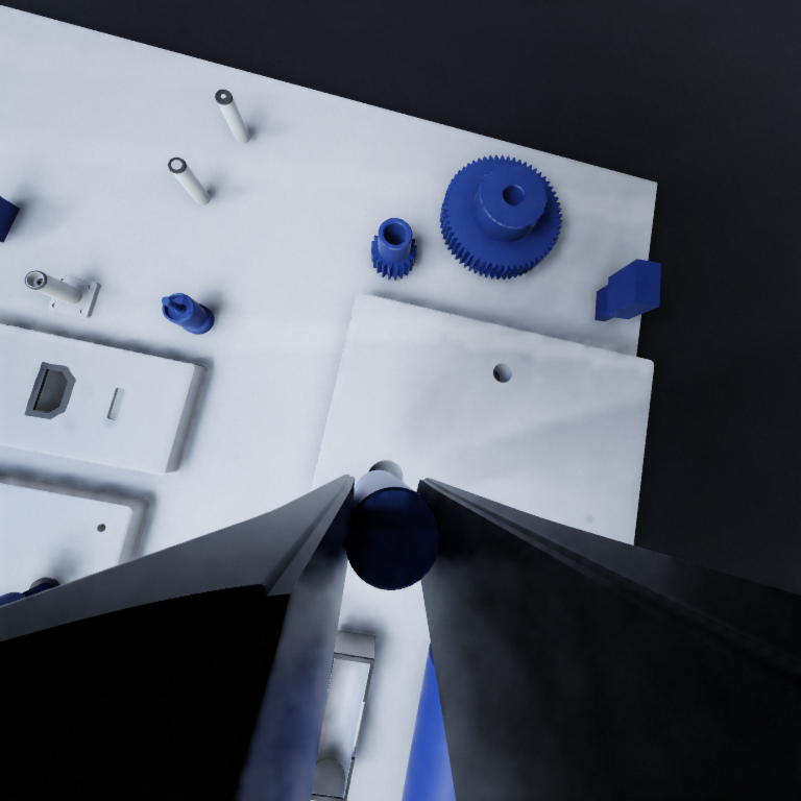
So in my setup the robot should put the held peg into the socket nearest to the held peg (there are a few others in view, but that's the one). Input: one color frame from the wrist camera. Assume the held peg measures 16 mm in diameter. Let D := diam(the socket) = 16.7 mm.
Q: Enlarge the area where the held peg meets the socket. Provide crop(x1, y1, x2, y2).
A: crop(280, 430, 490, 640)
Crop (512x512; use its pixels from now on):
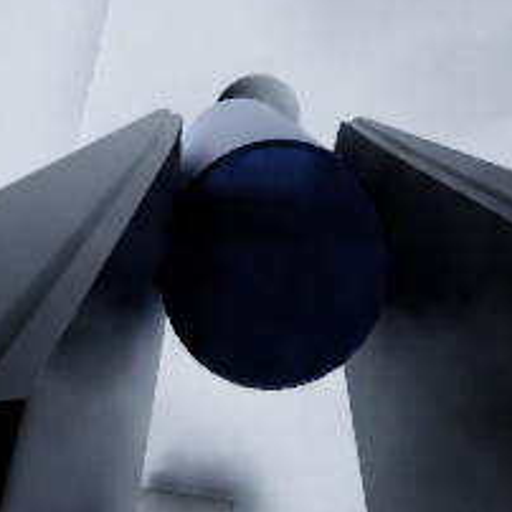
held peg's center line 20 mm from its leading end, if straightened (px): [237, 202]
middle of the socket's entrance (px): [259, 121]
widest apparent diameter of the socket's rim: 95 px
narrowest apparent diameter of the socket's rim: 92 px
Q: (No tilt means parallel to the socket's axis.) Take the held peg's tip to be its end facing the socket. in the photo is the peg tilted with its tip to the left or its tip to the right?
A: left
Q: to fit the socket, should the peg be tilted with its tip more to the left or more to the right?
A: right
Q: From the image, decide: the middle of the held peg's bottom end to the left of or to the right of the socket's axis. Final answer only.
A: left
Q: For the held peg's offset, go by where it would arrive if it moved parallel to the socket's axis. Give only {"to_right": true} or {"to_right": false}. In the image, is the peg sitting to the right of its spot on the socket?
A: {"to_right": false}
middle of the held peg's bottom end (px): [238, 158]
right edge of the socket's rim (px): [305, 120]
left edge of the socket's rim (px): [212, 121]
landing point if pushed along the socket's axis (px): [239, 116]
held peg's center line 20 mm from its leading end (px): [248, 184]
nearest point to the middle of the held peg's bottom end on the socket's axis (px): [264, 163]
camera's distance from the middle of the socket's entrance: 13.0 cm
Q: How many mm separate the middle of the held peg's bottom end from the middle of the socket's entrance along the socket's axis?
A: Hard to tell from nearly end-on: probably 19 to 33 mm. A side view would settle it.
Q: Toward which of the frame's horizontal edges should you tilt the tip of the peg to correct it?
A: Toward the top edge
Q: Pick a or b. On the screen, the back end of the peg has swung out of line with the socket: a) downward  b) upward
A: b
